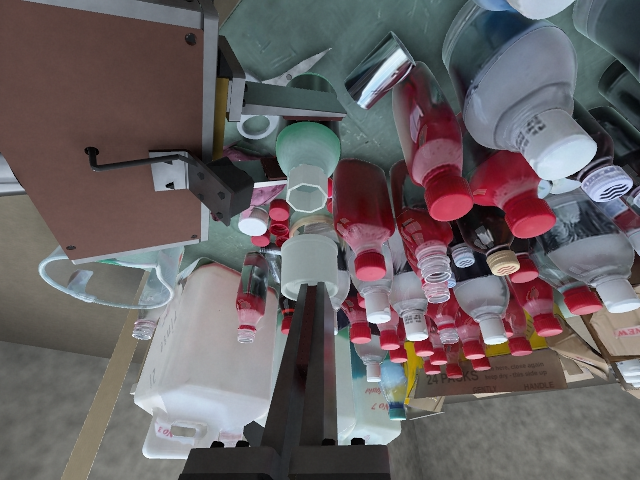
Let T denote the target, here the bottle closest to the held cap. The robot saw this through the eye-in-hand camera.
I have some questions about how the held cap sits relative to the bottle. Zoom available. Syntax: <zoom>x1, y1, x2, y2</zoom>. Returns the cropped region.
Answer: <zoom>230, 150, 400, 320</zoom>
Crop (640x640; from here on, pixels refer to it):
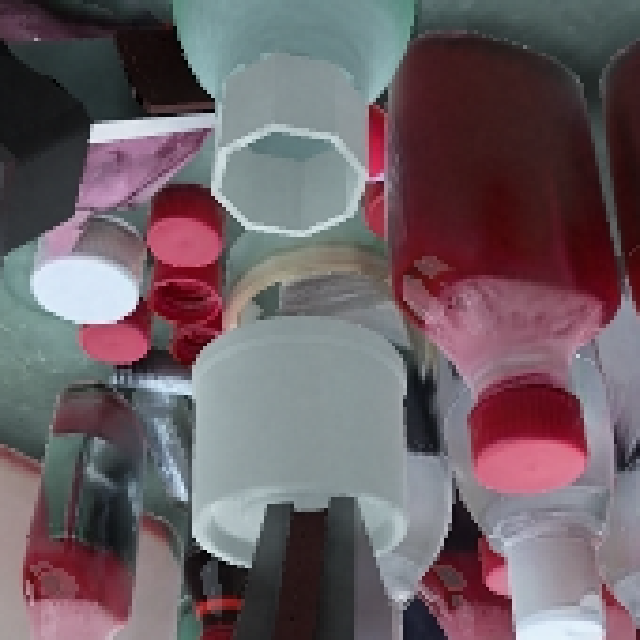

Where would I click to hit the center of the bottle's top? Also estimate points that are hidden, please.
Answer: (288, 183)

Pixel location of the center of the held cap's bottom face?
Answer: (298, 369)

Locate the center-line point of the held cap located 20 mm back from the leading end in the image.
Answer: (300, 492)

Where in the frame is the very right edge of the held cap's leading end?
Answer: (404, 369)

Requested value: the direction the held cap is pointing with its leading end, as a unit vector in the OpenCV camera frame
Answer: [-0.03, -0.83, 0.55]

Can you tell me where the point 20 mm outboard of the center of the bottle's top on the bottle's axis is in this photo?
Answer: (285, 279)

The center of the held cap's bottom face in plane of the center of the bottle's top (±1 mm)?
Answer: no

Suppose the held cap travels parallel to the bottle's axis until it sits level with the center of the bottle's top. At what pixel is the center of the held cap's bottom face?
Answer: (302, 209)

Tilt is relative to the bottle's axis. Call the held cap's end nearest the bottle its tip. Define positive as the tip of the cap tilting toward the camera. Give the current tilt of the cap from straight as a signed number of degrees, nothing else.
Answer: 3

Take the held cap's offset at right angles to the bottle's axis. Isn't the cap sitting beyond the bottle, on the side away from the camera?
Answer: Yes

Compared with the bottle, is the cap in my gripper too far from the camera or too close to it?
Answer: It's too far from the camera.
